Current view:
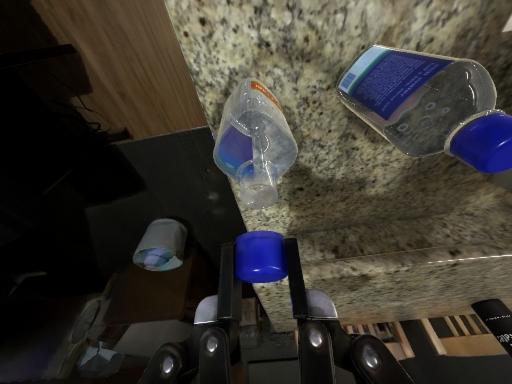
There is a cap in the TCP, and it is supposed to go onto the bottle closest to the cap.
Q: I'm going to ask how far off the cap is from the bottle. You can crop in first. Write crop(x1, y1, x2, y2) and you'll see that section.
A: crop(200, 150, 360, 310)
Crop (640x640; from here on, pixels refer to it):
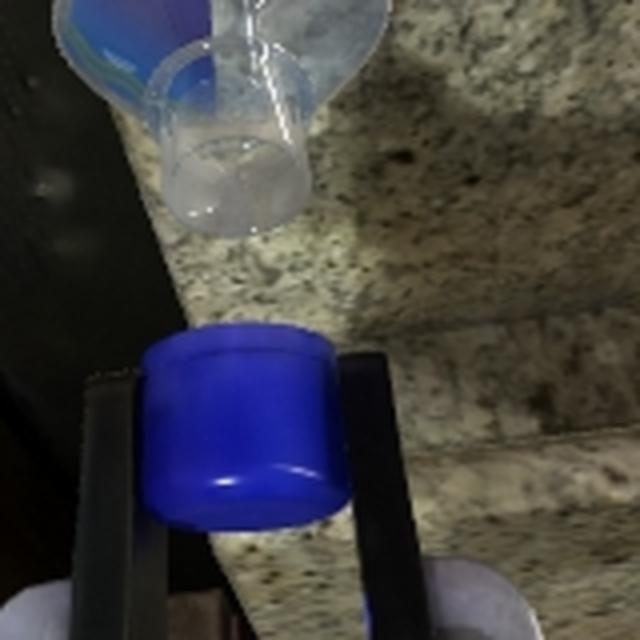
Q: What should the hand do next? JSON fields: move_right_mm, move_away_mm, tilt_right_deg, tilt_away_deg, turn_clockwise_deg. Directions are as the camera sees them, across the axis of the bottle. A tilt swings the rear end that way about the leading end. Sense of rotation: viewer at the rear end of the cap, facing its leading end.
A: {"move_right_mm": 1.7, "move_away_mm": -14.0, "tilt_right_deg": 1, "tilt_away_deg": -12, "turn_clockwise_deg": 0}
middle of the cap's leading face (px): [239, 361]
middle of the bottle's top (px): [236, 187]
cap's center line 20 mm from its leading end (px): [247, 499]
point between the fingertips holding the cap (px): [240, 381]
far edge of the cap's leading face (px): [242, 393]
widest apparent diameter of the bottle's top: 151 px
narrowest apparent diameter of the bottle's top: 107 px
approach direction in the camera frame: [-0.05, -0.68, 0.73]
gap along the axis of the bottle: 24 mm
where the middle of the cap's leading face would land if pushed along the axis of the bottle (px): [231, 244]
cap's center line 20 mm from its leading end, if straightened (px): [248, 490]
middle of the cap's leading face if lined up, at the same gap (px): [246, 305]
